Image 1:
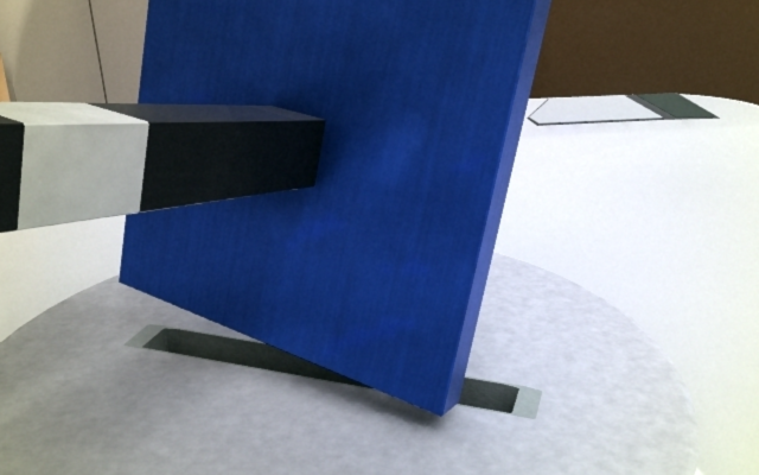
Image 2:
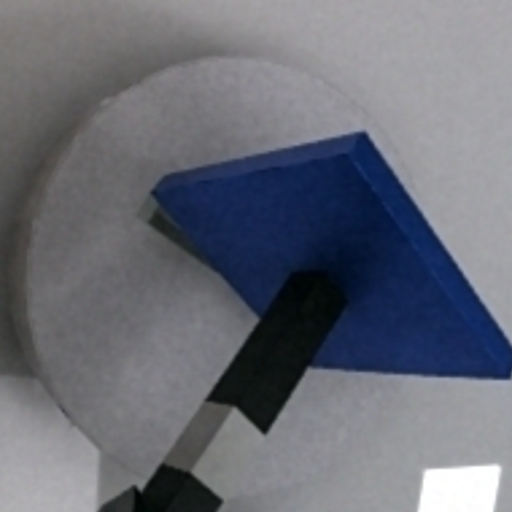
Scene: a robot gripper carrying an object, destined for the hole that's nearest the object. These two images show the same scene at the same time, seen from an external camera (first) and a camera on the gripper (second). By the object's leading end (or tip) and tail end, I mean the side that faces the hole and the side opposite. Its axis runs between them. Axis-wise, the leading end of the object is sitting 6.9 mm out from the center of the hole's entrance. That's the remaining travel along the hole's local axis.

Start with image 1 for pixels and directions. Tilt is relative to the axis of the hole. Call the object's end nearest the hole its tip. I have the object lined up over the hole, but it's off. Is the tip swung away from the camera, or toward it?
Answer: Toward the camera.

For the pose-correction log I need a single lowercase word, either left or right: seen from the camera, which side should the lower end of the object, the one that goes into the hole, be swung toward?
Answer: right

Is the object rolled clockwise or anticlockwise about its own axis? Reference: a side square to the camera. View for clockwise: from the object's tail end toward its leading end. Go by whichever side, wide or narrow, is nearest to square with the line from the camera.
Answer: Clockwise

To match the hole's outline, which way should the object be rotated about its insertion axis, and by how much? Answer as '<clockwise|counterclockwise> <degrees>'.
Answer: counterclockwise 11

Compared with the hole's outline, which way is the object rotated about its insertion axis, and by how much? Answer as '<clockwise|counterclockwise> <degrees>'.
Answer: clockwise 11
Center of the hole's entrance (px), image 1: (321, 366)
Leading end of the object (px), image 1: (273, 337)
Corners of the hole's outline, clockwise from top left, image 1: (141, 347), (165, 327), (520, 386), (512, 413)
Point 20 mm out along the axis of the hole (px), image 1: (317, 274)
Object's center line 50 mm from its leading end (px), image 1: (315, 79)
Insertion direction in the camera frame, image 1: [0.01, 0.92, 0.39]
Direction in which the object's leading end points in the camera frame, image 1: [-0.18, 0.95, 0.25]
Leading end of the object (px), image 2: (237, 277)
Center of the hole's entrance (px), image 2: (254, 281)
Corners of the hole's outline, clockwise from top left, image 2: (163, 197), (348, 330), (335, 353), (147, 222)
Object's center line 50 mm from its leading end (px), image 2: (361, 273)
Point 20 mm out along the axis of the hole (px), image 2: (285, 286)
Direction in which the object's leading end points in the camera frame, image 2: [-0.69, 0.16, 0.70]
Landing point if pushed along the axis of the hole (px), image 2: (227, 276)
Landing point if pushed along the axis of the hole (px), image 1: (276, 368)
